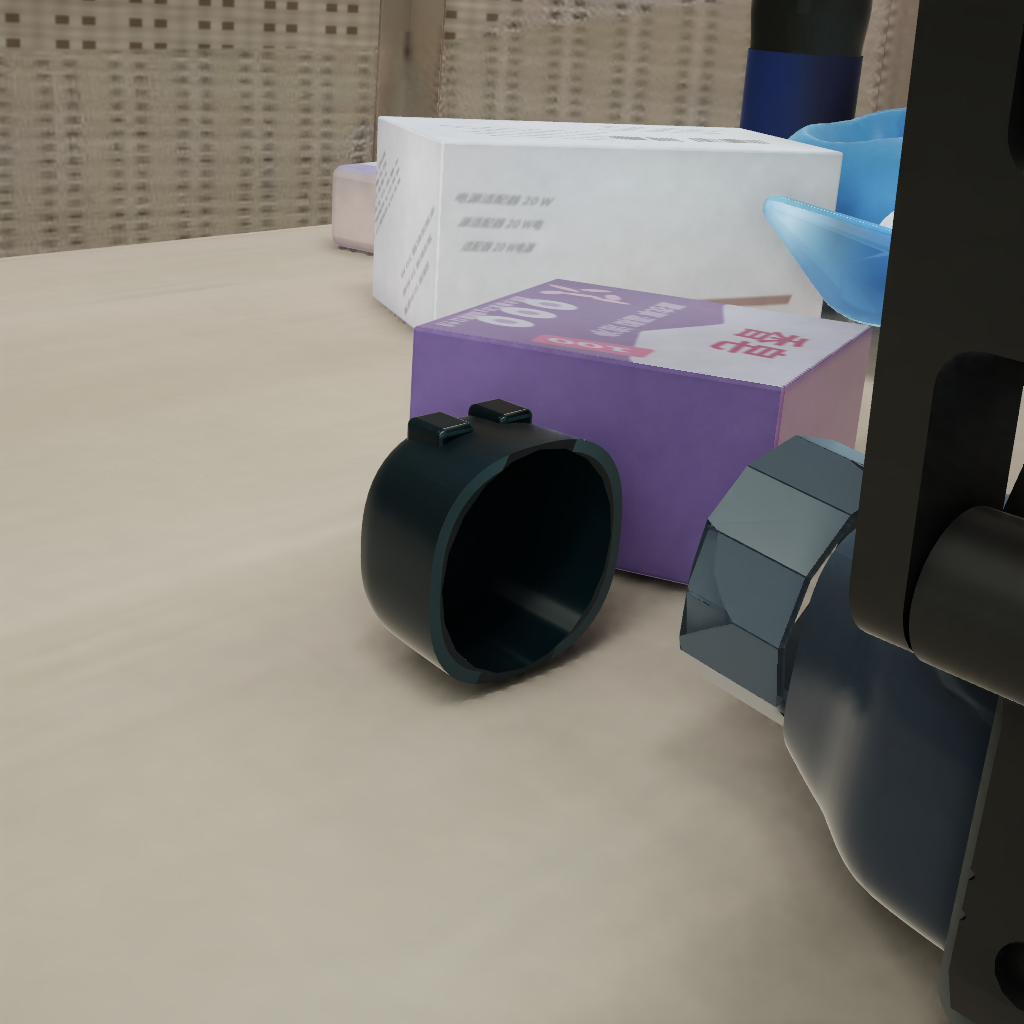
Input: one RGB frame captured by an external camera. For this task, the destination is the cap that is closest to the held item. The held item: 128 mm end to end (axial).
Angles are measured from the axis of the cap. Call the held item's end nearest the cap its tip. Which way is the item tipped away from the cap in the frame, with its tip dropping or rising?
rising

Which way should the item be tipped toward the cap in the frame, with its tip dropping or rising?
dropping

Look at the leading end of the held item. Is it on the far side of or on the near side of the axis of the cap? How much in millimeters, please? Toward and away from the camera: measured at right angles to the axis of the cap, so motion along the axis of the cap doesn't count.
1 mm to the far side
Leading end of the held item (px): (767,558)
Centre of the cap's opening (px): (531,561)
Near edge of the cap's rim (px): (456,532)
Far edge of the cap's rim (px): (597,587)
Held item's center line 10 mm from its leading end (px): (828,590)
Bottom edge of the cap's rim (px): (484,671)
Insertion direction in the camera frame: [-0.69, -0.30, 0.65]
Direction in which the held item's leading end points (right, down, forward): [-0.66, -0.38, 0.64]
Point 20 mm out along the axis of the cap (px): (633,608)
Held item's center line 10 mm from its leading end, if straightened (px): (831,584)
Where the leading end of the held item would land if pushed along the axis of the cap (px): (572,481)
